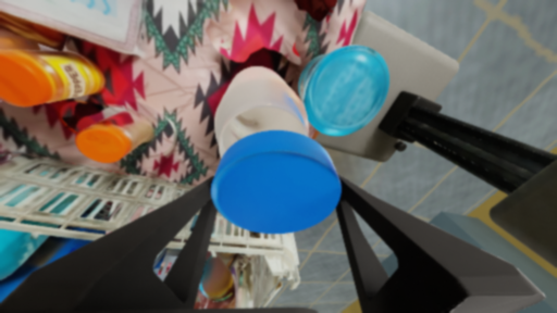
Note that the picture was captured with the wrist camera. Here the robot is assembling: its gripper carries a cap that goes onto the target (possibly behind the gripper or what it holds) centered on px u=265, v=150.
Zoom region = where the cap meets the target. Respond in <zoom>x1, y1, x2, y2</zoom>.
<zoom>160, 50, 390, 280</zoom>
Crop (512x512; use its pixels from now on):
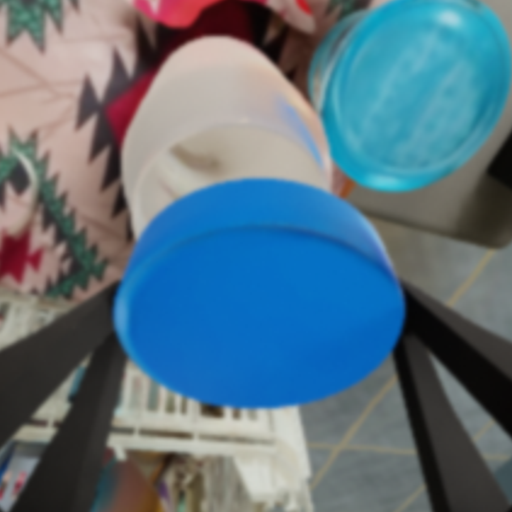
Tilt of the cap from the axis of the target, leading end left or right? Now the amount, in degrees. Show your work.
Leading end at [259, 289]
10 mm back along its center line: [260, 314]
If it were straight, that would be at [263, 312]
The difference has a component of 4.0 px left
At about 3.48 px/mm, that's 4.0 / 3.48 = 1.1 mm
Its back end leans asin(1.1 / 10) = 6° that way, so its leading end points right
Final answer: Right, 6°
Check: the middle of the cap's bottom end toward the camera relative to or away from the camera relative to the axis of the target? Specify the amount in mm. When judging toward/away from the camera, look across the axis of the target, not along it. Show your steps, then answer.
Leading end at [259, 289], target at [235, 222]
Gap along the axis ≈ 29.0 mm
Pushed straight on, it lands at [250, 238]
Its miss has a component of 18.2 px away from the camera
Scale that way ≈ 2.31 px/mm
Offset = 18.2 / 2.31 = 7.9 mm
Final answer: Away, 7.9 mm
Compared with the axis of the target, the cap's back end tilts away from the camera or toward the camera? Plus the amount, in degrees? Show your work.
Leading end at [259, 289]
10 mm back along its center line: [260, 314]
If it were straight, that would be at [263, 312]
The difference has a component of 1.8 px away from the camera
At about 2.52 px/mm, that's 1.8 / 2.52 = 0.7 mm
Its back end leans asin(0.7 / 10) = 4° that way, so its leading end points toward the camera
Final answer: Away, 4°
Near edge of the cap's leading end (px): [242, 178]
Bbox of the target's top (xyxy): [130, 122, 333, 298]
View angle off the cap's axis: 45°
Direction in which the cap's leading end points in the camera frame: [-0.02, -0.61, 0.79]
